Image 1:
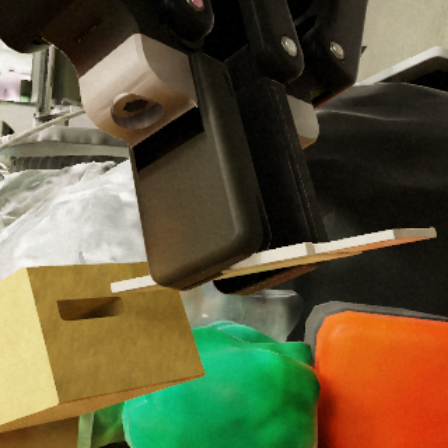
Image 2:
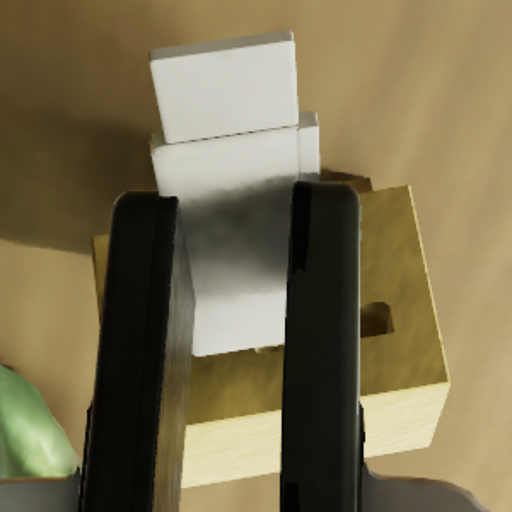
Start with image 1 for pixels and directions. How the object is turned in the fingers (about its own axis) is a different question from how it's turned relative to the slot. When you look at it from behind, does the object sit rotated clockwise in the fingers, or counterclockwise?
counterclockwise

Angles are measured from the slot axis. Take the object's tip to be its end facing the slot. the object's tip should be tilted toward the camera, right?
yes

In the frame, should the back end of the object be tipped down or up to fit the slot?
up

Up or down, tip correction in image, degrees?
Down 10°

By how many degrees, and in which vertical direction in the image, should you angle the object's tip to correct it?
10° down

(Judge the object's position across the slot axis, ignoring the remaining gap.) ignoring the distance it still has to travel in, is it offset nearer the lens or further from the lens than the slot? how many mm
further from the lens, 8.4 mm

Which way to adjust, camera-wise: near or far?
Near.

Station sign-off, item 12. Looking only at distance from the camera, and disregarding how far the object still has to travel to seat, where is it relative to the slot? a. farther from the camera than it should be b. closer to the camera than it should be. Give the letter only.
a
